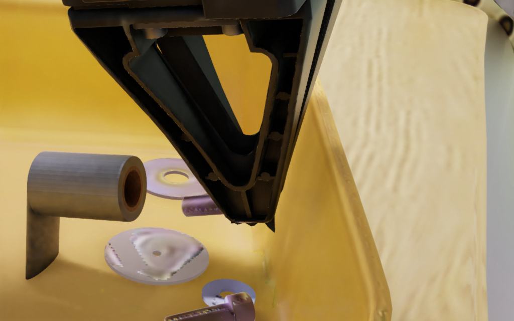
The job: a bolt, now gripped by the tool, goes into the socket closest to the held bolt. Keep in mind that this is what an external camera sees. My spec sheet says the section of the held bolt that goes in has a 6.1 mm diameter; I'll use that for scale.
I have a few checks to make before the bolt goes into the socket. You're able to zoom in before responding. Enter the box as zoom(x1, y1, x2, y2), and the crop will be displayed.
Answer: zoom(110, 130, 250, 270)
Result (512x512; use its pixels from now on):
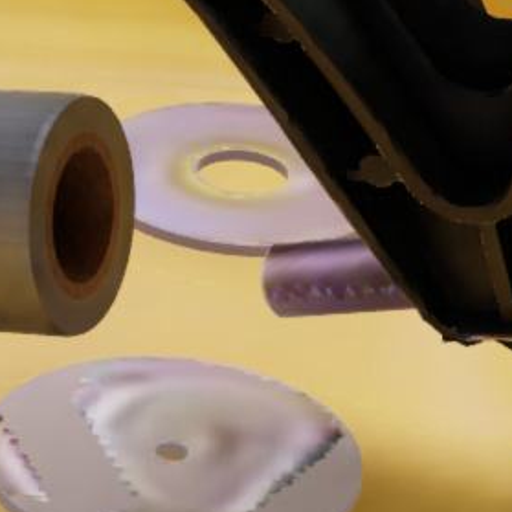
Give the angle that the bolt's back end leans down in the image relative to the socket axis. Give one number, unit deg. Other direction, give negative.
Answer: -7
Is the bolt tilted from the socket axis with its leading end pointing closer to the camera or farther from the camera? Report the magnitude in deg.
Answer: 3° farther
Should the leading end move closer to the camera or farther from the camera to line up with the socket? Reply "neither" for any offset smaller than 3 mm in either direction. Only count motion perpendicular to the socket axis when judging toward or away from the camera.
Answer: Closer
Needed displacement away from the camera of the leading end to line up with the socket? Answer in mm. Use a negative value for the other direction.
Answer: -11
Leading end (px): (274, 280)
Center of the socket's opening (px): (83, 215)
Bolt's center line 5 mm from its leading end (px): (330, 276)
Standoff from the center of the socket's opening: 12 mm
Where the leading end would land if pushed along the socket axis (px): (136, 271)
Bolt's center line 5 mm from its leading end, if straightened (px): (331, 284)
